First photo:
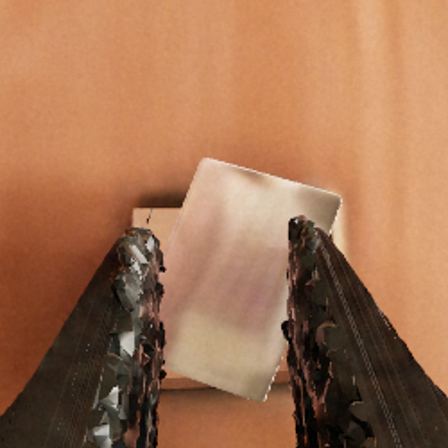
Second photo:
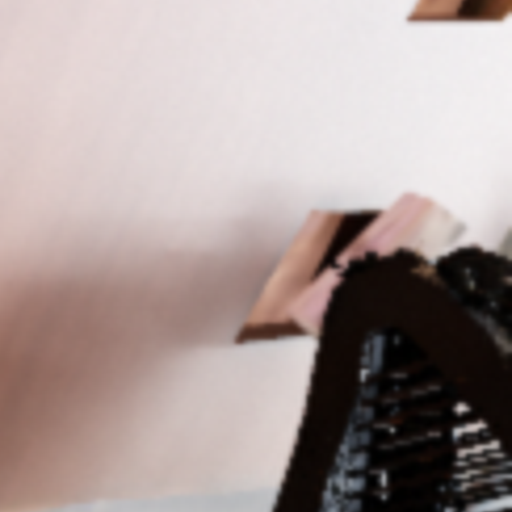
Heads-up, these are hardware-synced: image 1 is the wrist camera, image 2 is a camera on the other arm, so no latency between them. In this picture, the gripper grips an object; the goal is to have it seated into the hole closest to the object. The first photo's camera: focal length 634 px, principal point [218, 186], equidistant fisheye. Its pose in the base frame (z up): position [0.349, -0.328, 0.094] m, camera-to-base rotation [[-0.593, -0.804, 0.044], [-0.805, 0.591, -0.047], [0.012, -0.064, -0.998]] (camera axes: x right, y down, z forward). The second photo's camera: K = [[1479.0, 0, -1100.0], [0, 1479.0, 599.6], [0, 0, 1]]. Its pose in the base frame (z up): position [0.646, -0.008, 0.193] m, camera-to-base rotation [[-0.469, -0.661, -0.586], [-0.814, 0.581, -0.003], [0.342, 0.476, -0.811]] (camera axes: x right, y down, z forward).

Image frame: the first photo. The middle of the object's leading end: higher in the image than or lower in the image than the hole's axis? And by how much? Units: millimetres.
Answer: 4.5 mm higher

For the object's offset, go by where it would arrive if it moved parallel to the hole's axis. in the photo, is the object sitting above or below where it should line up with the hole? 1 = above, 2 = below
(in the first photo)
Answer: 1

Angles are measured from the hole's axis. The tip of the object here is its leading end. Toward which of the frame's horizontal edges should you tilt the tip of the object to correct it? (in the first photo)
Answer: Toward the bottom edge

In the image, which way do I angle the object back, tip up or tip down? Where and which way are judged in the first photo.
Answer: Tip down

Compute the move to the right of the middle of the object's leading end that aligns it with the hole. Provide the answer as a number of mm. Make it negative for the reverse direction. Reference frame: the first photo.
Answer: 0.3

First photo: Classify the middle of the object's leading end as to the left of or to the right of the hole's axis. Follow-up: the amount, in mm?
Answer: 0.3 mm left
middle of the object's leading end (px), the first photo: [231, 272]
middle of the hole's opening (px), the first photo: [231, 296]
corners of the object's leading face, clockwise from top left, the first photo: [199, 144], [336, 194], [261, 389], [129, 345]
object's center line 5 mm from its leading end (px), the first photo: [231, 278]
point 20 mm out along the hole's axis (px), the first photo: [236, 312]
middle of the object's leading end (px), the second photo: [360, 264]
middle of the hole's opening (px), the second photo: [317, 274]
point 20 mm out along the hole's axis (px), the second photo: [417, 301]
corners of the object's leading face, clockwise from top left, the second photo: [410, 181], [441, 215], [315, 341], [281, 312]
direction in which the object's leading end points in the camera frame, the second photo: [-0.31, -0.58, 0.75]
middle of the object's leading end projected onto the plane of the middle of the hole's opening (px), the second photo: [327, 255]
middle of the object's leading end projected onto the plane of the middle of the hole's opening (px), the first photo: [229, 269]
